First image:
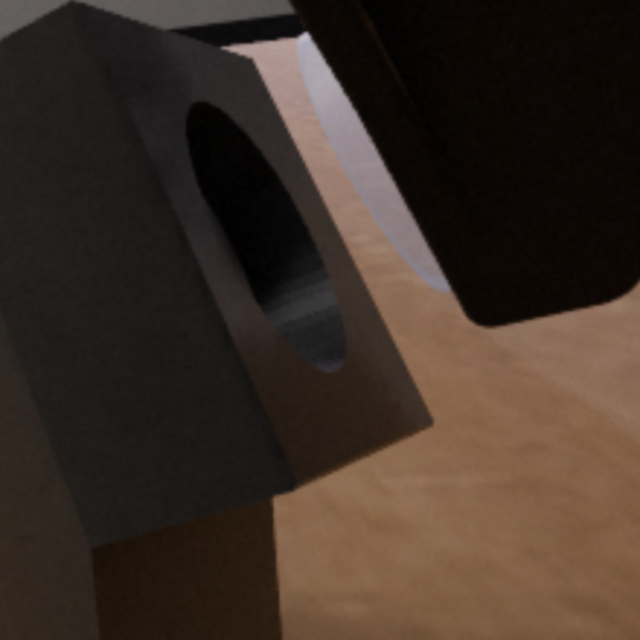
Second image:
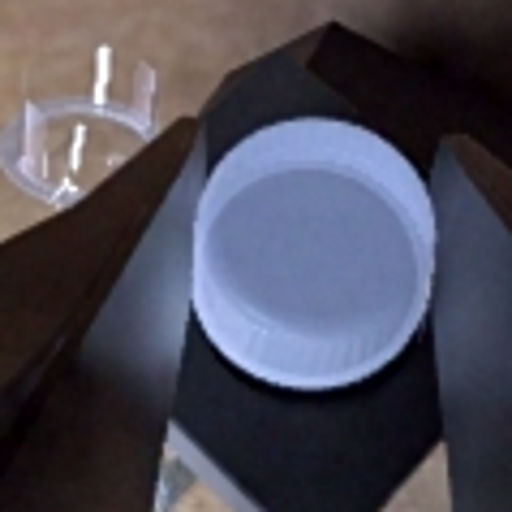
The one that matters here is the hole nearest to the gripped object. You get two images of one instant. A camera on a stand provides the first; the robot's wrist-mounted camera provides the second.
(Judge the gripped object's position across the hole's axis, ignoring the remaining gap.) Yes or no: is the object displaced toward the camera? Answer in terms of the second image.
Yes
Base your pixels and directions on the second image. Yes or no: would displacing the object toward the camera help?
No
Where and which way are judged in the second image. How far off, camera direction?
2 mm too close to the camera.
